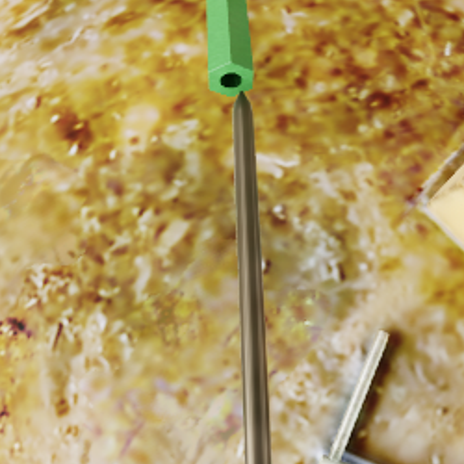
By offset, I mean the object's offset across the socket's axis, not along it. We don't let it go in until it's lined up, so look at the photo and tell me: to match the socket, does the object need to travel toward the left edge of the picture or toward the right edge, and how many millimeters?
Toward the left edge, 2.8 mm
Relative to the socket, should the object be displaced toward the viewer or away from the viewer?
Toward the viewer
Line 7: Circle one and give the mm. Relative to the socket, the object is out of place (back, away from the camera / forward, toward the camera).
Back, away from the camera, 4.0 mm
